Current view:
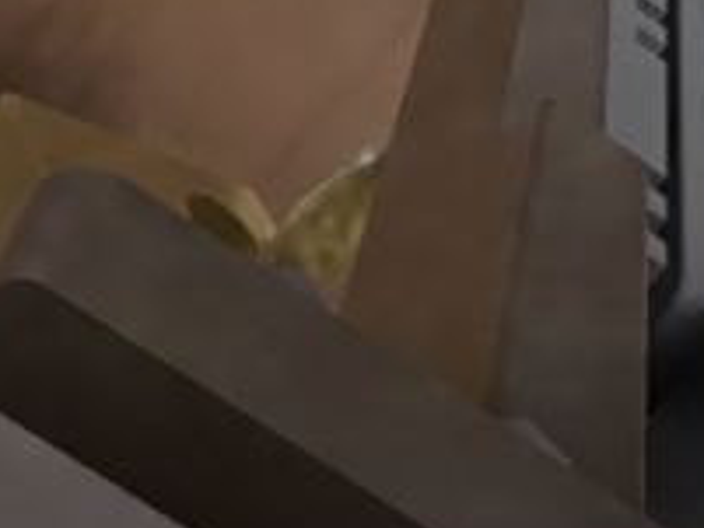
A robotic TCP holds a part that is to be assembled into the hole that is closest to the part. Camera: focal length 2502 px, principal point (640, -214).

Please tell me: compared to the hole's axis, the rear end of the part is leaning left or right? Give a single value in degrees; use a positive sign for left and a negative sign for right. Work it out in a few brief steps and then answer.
Leading end at (287, 284)
10 mm back along its center line: (374, 172)
If it were straight, that would be at (384, 178)
The difference has a component of 12.1 px left
At about 14.9 px/mm, that's 12.1 / 14.9 = 0.8 mm
Its rear end leans asin(0.8 / 10) = 5° that way, so its leading end points right
Final answer: +5

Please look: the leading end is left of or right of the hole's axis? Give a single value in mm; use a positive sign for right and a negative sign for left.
+5.9

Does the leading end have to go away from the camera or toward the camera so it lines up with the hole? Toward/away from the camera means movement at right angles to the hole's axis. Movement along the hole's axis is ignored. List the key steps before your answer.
Leading end at (287, 284), hole at (223, 227)
Gap along the axis ≈ 1.4 mm
Pushed straight in, it lands at (274, 299)
Its miss has a component of 18.9 px toward the camera
Scale that way ≈ 5.32 px/mm
Offset = 18.9 / 5.32 = 3.6 mm
Final answer: Away

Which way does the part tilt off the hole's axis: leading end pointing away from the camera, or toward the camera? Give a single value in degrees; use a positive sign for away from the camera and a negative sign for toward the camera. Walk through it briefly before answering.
Leading end at (287, 284)
10 mm back along its center line: (374, 172)
If it were straight, that would be at (384, 178)
The difference has a component of 1.6 px toward the camera
At about 4.52 px/mm, that's 1.6 / 4.52 = 0.4 mm
Its rear end leans asin(0.4 / 10) = 2° that way, so its leading end points away from the camera
Final answer: +2
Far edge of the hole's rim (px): (235, 215)
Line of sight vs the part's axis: 67°
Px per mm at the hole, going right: 14.5
